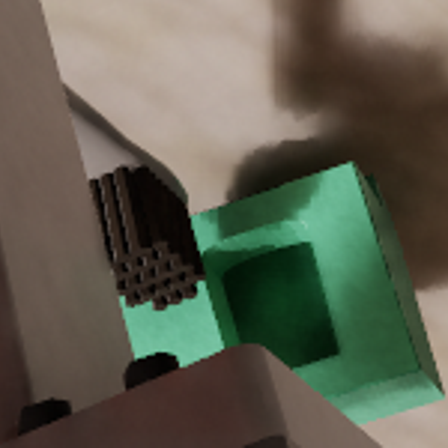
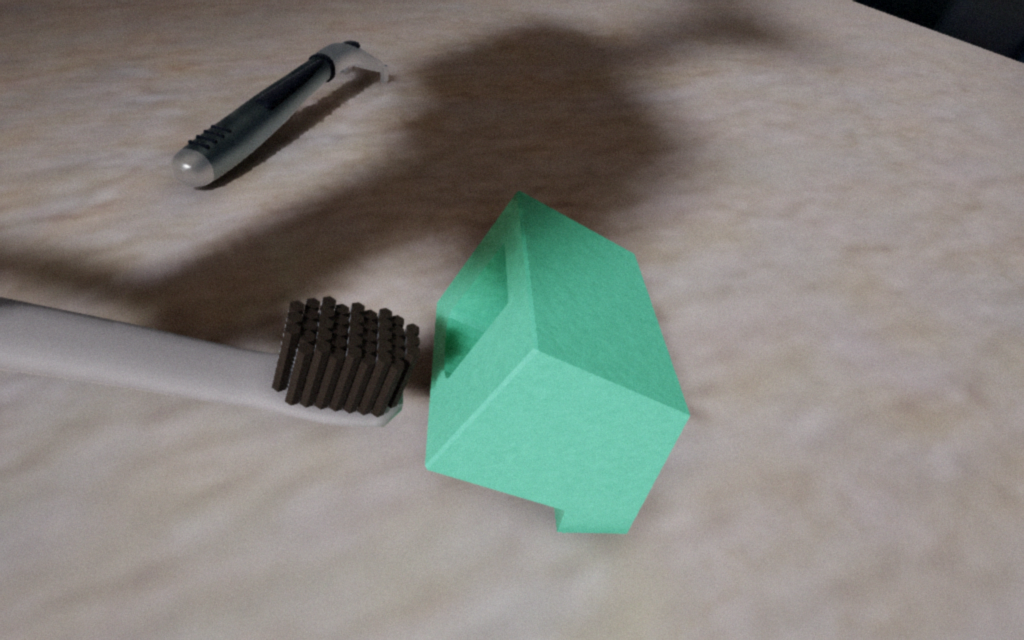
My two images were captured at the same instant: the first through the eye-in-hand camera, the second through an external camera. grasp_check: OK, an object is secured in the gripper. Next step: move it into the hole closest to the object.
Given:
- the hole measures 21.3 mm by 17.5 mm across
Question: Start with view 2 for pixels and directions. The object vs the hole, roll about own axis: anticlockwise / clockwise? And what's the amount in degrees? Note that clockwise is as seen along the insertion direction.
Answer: Anticlockwise, 2 degrees
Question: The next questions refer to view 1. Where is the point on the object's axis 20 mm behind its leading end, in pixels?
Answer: (112, 204)
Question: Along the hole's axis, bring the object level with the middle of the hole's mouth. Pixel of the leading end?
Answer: (183, 266)
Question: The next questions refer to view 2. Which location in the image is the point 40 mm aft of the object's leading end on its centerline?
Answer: (133, 329)
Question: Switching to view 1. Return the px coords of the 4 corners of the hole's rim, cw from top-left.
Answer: (195, 248), (303, 212), (345, 352), (231, 388)
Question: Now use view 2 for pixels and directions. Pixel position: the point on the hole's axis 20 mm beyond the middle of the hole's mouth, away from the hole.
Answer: (366, 265)
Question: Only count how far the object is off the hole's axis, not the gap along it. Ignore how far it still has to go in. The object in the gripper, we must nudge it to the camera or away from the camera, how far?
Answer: Away from the camera, 2.6 mm.
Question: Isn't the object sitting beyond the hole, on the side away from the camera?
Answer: No
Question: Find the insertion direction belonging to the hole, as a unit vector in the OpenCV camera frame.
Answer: [0.84, 0.37, 0.40]
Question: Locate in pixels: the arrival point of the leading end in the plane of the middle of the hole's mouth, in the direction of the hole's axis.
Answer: (448, 388)
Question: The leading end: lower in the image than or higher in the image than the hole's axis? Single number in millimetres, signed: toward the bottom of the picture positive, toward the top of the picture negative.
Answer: 13.9
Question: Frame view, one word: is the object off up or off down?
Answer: down
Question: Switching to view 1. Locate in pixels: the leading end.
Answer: (170, 256)
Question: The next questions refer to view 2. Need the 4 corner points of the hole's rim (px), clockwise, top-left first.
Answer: (504, 240), (508, 305), (443, 384), (446, 316)
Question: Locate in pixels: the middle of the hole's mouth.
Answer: (473, 311)
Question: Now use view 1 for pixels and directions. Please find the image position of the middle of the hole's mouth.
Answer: (267, 299)
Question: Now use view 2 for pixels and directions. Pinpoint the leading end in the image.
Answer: (412, 375)
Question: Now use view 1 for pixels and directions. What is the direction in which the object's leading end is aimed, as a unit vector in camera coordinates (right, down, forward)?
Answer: [0.42, 0.54, 0.73]
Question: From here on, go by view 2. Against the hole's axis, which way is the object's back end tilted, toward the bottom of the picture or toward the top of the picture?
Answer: Down
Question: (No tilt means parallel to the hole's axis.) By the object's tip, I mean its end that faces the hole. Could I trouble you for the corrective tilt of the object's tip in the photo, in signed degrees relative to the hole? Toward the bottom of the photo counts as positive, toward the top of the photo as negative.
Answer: +11°
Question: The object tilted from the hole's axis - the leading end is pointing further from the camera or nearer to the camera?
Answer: Nearer
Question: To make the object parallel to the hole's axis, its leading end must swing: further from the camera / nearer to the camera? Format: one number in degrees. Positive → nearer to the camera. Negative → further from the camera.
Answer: -3
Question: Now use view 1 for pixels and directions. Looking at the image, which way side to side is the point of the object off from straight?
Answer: Right
